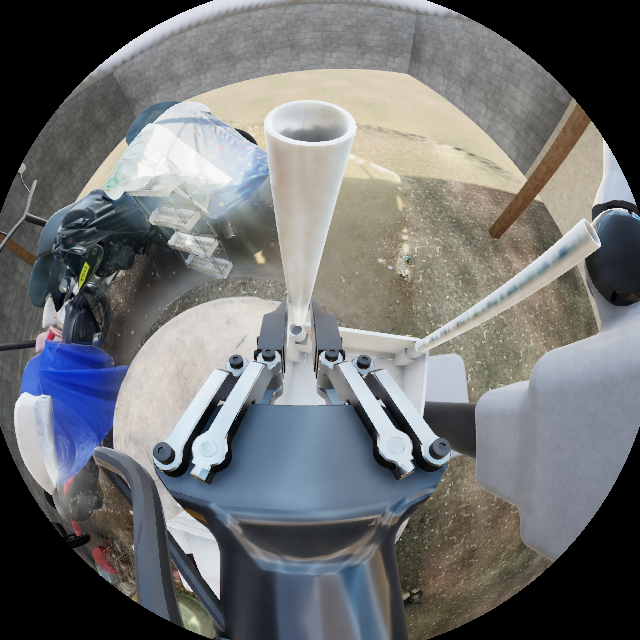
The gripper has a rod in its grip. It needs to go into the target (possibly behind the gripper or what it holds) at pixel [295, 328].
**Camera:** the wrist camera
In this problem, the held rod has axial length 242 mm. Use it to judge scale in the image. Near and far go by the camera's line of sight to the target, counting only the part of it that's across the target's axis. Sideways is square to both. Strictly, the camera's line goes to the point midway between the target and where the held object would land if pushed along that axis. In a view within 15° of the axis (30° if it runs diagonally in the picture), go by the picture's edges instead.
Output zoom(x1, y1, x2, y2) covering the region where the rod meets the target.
zoom(240, 280, 340, 380)
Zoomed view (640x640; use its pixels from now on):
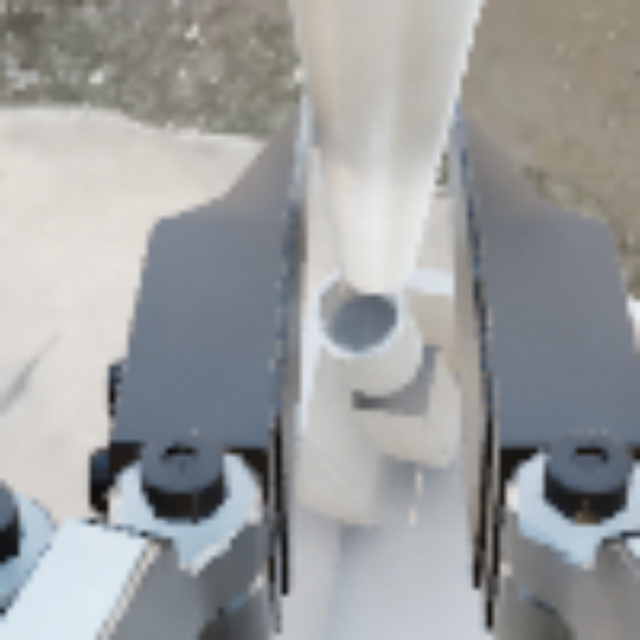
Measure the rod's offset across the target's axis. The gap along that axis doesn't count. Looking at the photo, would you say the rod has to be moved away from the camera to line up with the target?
No
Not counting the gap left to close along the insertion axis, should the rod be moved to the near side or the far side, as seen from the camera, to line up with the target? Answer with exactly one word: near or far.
near
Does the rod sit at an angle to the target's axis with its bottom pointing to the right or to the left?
Left
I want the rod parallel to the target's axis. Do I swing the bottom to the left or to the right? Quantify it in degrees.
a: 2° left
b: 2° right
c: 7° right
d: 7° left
b
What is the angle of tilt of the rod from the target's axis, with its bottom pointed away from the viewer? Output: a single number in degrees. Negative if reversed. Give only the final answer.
+12
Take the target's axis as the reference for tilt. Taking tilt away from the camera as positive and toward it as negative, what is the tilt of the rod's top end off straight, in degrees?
-12°
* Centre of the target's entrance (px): (357, 311)
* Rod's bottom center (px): (375, 255)
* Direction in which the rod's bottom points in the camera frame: [-0.09, 0.12, 0.99]
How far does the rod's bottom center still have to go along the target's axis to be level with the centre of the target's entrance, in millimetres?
Can't tell exactly from this far: roughly 0 to 25 mm. A closer look would help.
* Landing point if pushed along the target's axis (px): (381, 269)
